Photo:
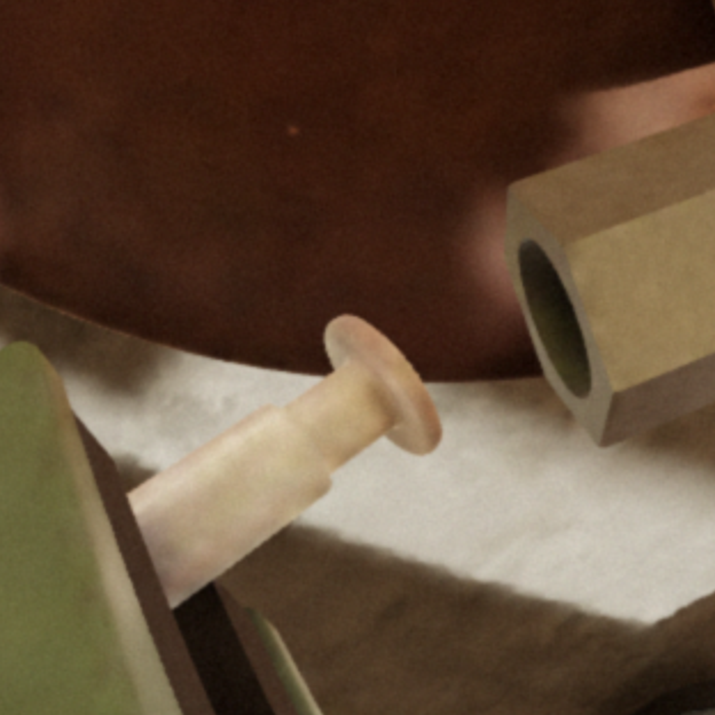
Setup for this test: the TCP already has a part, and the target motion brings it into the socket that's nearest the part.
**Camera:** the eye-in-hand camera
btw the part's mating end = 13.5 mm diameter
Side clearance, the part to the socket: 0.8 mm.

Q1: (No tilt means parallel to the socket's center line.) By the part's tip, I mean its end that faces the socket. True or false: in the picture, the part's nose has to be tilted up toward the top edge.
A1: False
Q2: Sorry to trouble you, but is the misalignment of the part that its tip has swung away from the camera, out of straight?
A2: Yes
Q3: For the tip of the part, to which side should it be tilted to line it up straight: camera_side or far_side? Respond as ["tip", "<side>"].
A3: ["tip", "camera_side"]
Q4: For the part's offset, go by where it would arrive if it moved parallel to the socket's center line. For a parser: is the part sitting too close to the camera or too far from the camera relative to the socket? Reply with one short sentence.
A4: It is too close to the camera.
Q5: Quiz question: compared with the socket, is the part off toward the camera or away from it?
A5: Toward it
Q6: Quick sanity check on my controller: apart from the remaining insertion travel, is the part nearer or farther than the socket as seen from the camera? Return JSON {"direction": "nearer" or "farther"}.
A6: {"direction": "nearer"}
